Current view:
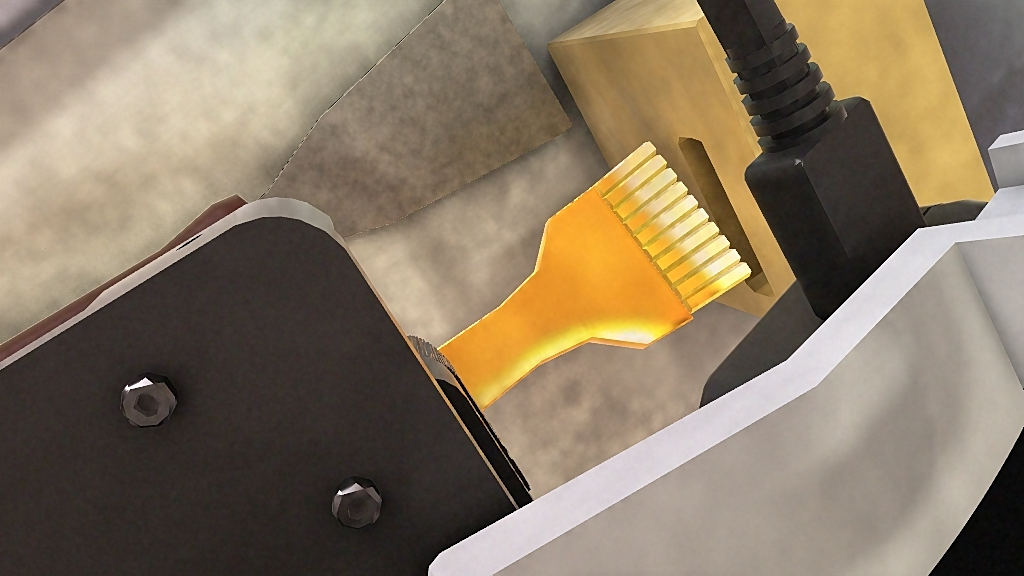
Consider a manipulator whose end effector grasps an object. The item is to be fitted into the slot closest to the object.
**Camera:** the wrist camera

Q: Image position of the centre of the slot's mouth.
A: (726, 218)

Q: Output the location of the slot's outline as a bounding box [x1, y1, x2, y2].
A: [678, 137, 774, 296]

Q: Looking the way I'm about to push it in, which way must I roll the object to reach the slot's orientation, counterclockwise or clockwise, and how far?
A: Clockwise, 26°.

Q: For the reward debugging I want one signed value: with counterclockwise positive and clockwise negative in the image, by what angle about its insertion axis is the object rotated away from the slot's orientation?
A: 26°

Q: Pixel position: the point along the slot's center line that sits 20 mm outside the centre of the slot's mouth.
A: (643, 276)

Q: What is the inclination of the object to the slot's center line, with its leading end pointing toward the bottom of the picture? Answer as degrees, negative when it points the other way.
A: -1

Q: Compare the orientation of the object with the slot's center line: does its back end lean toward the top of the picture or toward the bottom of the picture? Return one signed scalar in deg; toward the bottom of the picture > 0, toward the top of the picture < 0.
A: 1

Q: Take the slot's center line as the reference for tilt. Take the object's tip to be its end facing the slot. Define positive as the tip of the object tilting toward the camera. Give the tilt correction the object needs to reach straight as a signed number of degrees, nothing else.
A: 4

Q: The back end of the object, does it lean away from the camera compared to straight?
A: No

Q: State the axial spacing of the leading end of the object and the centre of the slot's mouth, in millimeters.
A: 4 mm

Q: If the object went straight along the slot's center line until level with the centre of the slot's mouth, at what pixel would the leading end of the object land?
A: (711, 199)

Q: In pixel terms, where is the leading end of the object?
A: (695, 209)

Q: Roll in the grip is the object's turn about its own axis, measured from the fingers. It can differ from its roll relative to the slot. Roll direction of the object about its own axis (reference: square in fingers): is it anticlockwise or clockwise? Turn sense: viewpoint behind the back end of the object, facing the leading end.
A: Anticlockwise

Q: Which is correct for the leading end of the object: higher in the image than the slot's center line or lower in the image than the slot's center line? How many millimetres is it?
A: Higher, 5 mm

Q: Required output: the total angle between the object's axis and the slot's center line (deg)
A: 4°
